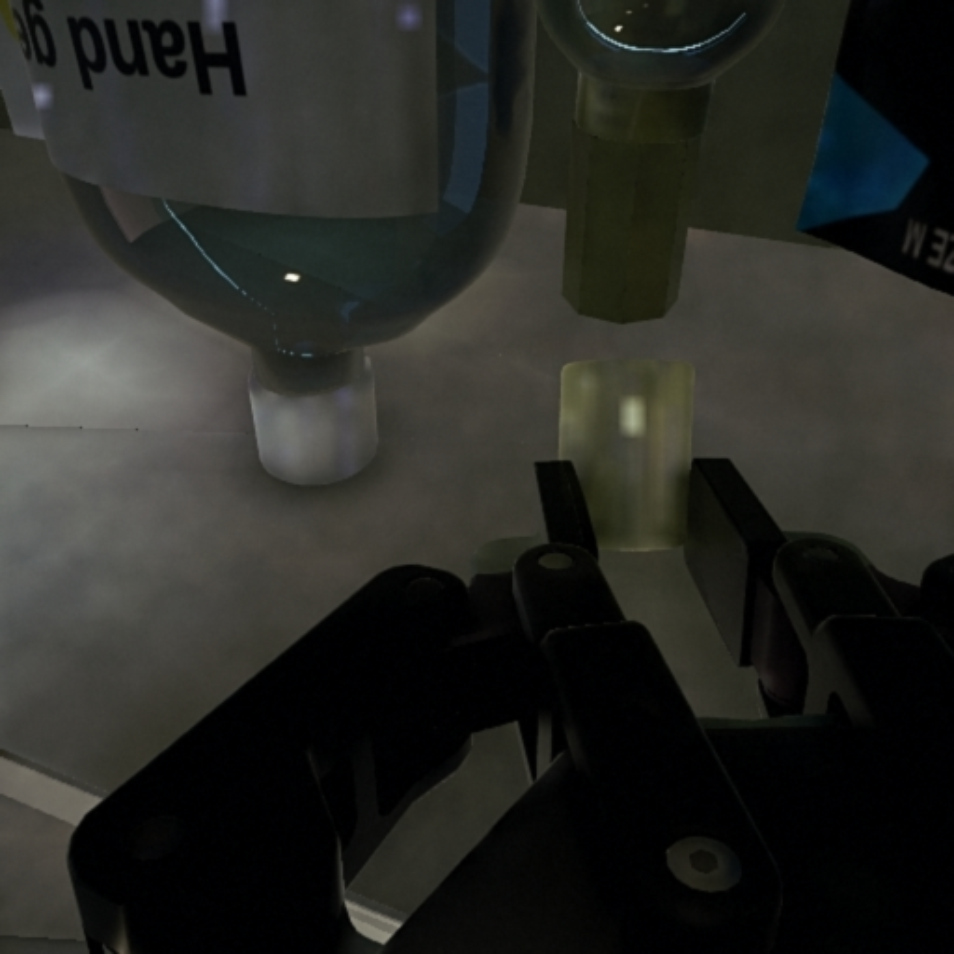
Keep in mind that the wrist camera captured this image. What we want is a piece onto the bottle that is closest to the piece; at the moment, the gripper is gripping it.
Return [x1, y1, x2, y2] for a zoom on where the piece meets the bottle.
[470, 140, 930, 600]
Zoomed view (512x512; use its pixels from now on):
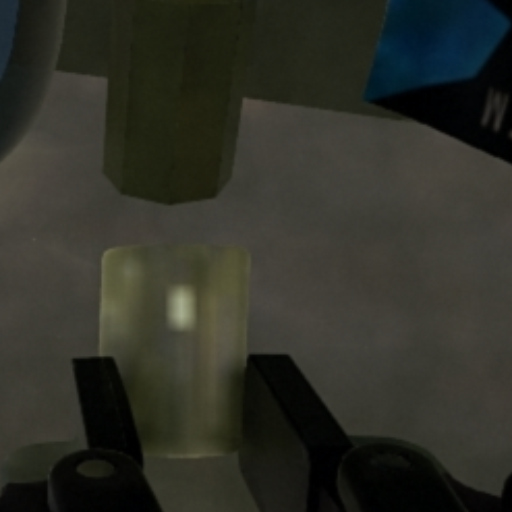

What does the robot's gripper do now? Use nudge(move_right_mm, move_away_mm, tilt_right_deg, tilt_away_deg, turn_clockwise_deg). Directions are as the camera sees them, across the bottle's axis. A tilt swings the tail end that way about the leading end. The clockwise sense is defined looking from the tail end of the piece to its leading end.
nudge(-2.7, -0.1, -5, 34, 0)

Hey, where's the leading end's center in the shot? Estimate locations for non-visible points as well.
(175, 248)

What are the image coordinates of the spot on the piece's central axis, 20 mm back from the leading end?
(173, 365)

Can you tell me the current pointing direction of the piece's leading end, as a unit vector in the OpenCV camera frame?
[0.01, -1.00, -0.05]

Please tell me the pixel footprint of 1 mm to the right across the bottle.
6.2

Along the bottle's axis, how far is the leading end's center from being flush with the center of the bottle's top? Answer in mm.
13.6 mm

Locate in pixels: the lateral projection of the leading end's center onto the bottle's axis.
(159, 247)

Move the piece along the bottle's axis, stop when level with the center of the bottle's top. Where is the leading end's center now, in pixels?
(183, 176)
